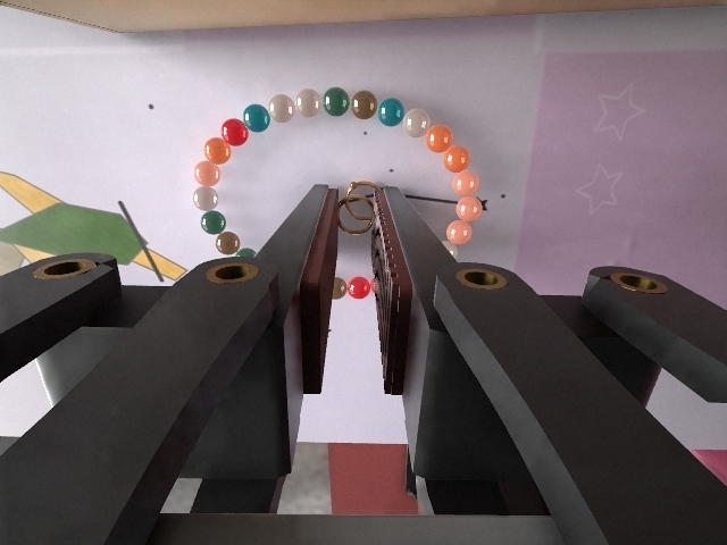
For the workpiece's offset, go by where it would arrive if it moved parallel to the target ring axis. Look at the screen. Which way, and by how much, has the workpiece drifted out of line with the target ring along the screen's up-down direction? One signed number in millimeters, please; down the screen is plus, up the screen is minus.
+3.6 mm

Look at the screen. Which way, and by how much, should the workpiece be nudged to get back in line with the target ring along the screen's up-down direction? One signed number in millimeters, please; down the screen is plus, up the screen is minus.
-3.6 mm

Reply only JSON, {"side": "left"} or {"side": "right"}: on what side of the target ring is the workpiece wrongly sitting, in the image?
{"side": "left"}

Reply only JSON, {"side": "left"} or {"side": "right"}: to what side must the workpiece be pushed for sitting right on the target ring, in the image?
{"side": "right"}
